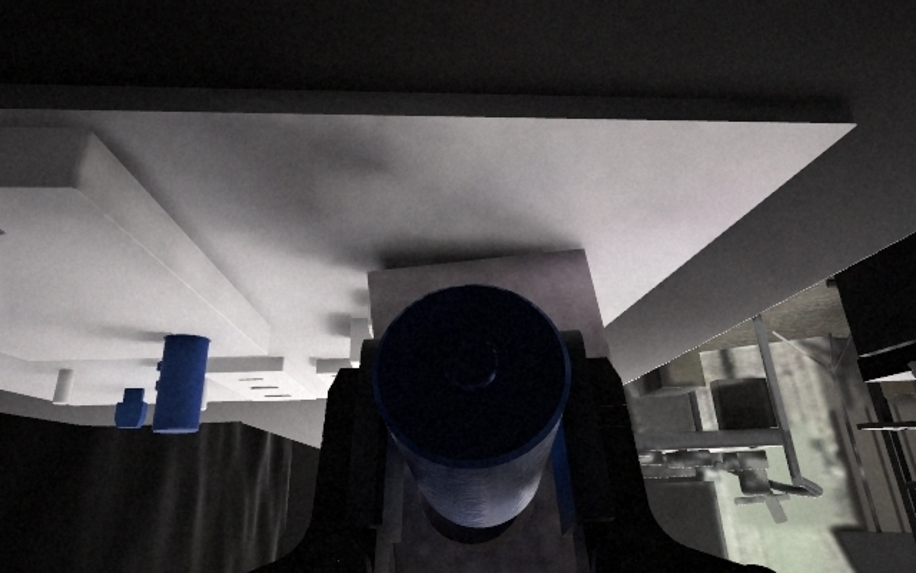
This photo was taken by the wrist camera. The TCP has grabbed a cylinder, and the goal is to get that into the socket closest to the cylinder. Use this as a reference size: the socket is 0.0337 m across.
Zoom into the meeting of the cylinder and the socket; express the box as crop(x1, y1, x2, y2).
crop(330, 233, 670, 573)
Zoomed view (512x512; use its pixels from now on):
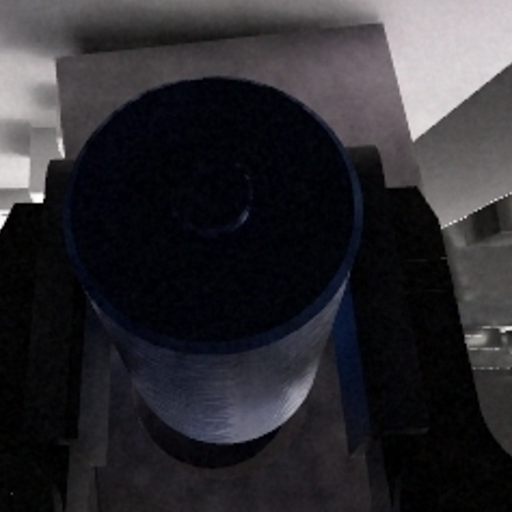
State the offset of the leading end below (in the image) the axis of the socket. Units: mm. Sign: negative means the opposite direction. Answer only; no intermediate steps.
-6.4
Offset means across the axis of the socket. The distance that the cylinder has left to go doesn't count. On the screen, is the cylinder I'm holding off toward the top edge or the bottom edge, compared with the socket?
top
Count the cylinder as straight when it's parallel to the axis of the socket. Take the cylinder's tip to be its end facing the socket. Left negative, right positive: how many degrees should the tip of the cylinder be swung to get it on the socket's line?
-7°
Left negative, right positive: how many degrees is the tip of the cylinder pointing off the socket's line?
7°
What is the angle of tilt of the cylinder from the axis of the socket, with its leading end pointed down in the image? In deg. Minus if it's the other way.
12
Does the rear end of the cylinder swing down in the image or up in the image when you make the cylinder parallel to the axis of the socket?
Down
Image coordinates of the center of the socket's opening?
(221, 379)
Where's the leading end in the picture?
(223, 340)
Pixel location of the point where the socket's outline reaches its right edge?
(310, 379)
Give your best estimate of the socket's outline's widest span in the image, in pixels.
191 px
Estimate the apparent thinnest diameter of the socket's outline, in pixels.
178 px
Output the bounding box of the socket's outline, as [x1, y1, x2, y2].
[132, 288, 309, 478]
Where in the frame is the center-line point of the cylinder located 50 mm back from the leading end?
(213, 232)
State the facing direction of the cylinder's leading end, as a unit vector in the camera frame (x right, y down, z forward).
[0.05, 0.54, 0.84]
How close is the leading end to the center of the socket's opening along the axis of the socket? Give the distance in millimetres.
Hard to tell from nearly end-on: about 8 to 25 mm. A look from the side would help.
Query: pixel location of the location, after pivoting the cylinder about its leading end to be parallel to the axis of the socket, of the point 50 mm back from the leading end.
(272, 324)
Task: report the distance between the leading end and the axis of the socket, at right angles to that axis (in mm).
6.5 mm
